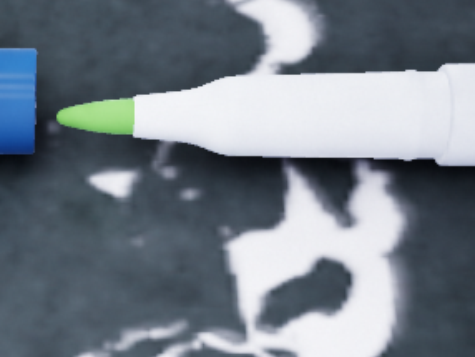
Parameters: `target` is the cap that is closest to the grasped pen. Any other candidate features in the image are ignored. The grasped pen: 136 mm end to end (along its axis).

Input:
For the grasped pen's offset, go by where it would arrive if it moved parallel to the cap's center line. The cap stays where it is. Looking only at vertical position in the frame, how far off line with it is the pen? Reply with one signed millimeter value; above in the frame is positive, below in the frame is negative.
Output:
-1.6 mm
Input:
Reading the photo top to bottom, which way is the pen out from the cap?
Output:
Toward the bottom
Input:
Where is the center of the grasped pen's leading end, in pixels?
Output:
(56, 117)
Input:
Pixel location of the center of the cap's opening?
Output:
(35, 101)
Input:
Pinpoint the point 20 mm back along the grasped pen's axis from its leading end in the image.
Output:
(260, 115)
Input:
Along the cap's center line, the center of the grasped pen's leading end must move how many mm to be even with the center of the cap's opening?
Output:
2.2 mm
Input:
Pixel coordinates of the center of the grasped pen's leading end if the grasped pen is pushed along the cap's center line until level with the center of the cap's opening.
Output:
(35, 117)
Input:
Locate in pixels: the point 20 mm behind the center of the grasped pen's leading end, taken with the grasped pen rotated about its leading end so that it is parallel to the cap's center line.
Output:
(260, 117)
